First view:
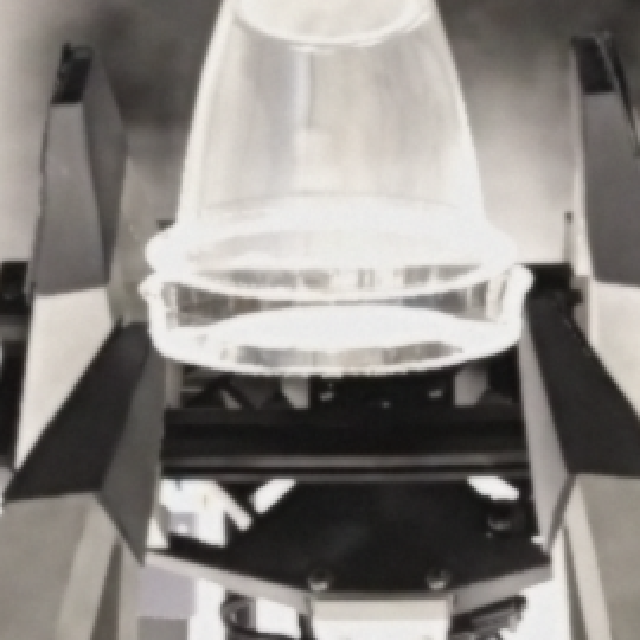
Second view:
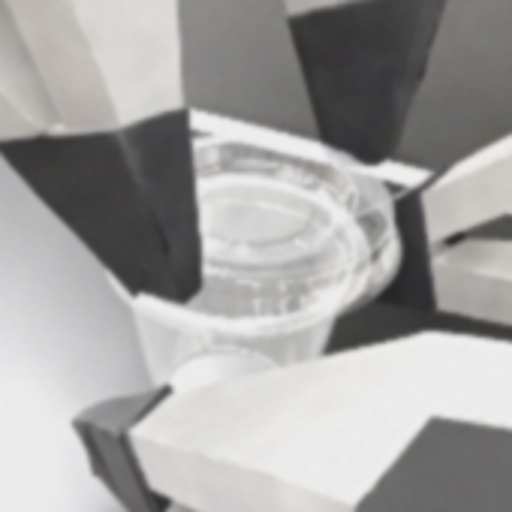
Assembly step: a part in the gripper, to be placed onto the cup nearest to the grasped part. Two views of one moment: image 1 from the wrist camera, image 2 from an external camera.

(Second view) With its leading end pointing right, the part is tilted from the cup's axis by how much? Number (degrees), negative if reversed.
0
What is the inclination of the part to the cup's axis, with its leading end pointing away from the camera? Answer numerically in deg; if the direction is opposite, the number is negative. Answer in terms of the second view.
-1
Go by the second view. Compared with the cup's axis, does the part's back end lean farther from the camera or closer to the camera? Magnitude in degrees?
Farther, 1°
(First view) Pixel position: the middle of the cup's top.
(330, 268)
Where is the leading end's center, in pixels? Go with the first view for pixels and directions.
(336, 291)
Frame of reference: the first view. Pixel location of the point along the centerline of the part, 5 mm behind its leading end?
(337, 331)
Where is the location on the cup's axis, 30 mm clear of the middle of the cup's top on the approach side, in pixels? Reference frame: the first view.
(331, 520)
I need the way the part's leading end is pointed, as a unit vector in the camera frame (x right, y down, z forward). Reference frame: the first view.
[-0.02, -0.97, 0.24]
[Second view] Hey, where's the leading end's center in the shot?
(250, 236)
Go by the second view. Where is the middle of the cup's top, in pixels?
(236, 244)
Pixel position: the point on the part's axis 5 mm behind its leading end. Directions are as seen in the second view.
(252, 208)
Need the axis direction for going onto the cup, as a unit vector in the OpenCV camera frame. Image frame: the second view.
[0.02, 0.67, 0.74]
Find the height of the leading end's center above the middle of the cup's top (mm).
2 mm
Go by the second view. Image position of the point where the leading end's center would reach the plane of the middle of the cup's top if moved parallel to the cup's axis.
(249, 248)
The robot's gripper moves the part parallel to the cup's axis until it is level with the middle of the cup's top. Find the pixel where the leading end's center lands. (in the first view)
(335, 272)
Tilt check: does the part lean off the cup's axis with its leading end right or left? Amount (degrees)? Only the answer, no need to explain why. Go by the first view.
Left, 1°
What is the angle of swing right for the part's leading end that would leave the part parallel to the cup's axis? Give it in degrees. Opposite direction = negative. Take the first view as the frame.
1
